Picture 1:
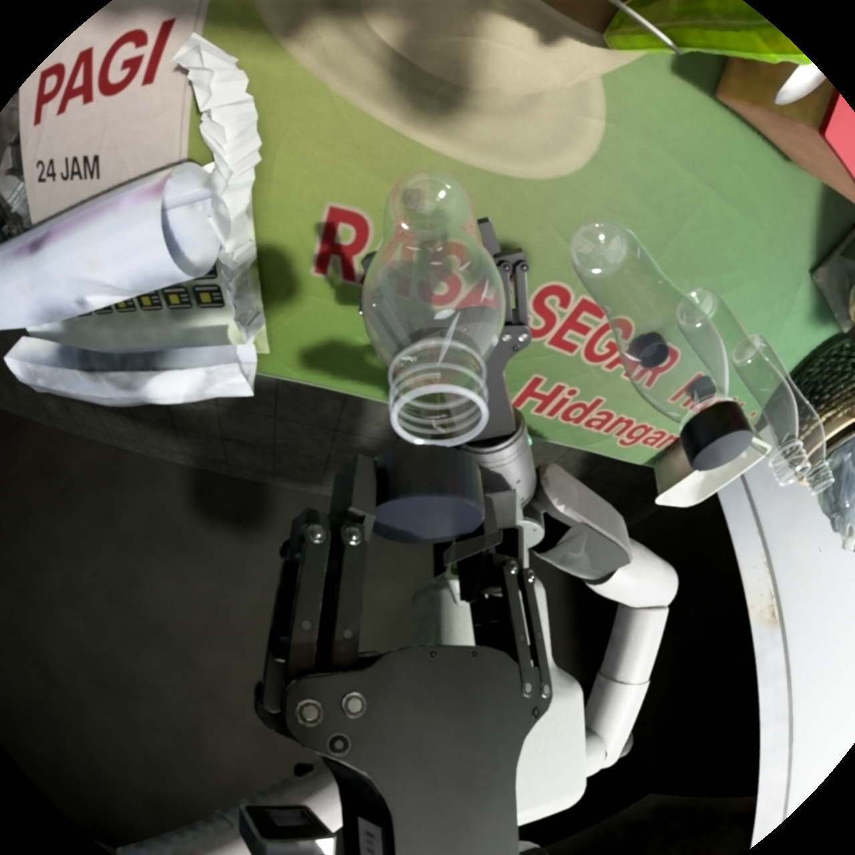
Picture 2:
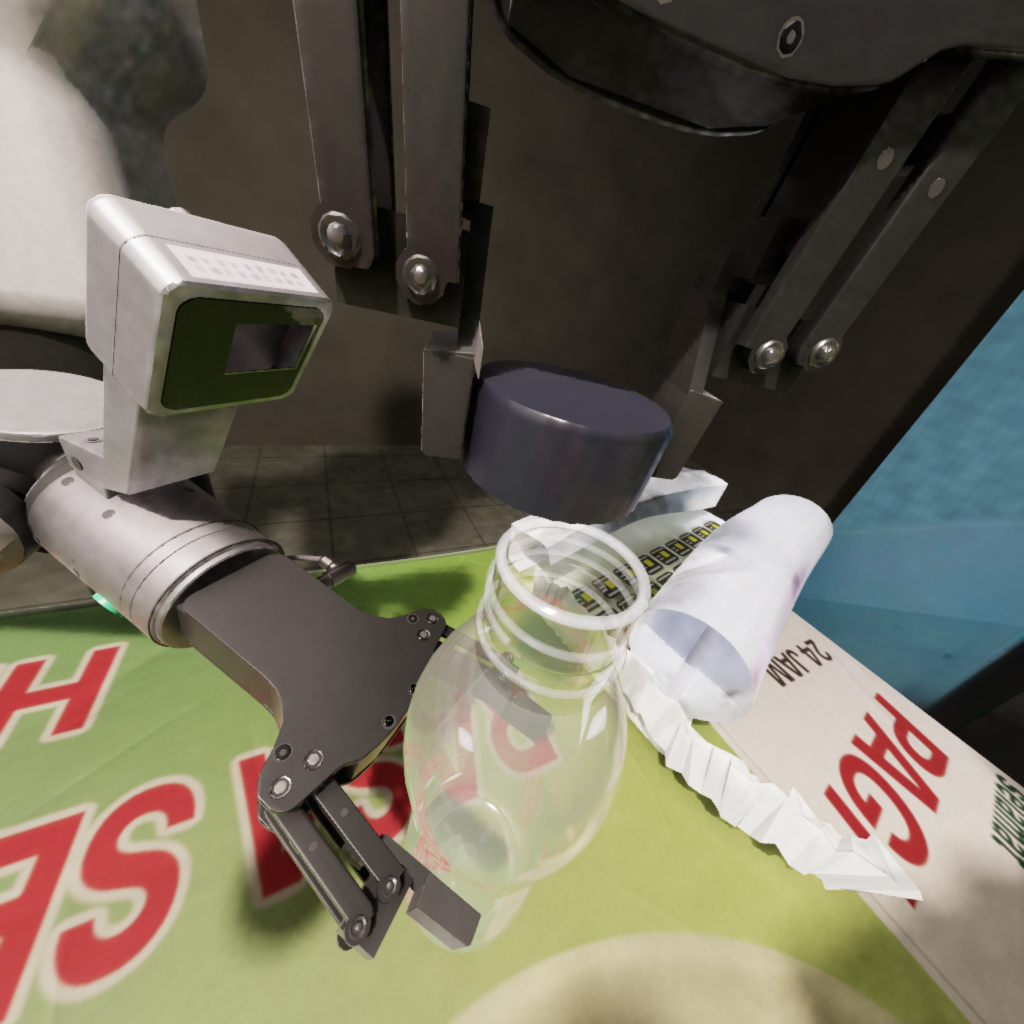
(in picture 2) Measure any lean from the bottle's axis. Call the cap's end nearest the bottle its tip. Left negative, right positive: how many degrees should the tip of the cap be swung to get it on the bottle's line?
2°
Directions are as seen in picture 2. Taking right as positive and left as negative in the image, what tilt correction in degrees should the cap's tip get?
2°
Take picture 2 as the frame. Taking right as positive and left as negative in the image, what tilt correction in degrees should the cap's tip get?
2°
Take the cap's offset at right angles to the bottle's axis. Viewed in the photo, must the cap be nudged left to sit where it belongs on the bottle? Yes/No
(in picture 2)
No
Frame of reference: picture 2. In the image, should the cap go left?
No
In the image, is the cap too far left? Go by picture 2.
Yes
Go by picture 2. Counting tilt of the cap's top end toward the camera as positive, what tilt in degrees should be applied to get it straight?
-2°
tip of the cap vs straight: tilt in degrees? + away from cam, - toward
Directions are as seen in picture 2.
+2°
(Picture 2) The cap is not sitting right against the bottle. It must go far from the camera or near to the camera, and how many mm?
Near to the camera, by 12.3 mm.
